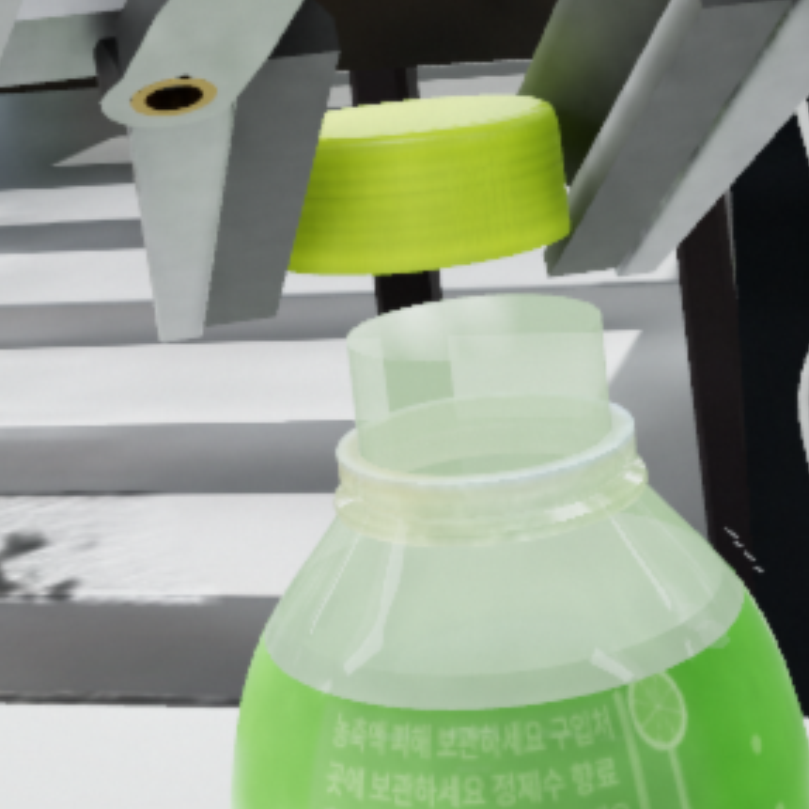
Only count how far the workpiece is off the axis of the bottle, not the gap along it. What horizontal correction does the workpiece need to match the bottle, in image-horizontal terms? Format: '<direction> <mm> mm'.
right 5 mm

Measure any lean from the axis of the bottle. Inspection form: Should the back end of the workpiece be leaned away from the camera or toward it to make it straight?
The back end should be leaned 2° toward the camera.

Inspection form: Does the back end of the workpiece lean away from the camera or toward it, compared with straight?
The back end leans 2° away from the camera.

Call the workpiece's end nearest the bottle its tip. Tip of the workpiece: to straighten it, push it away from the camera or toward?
Away
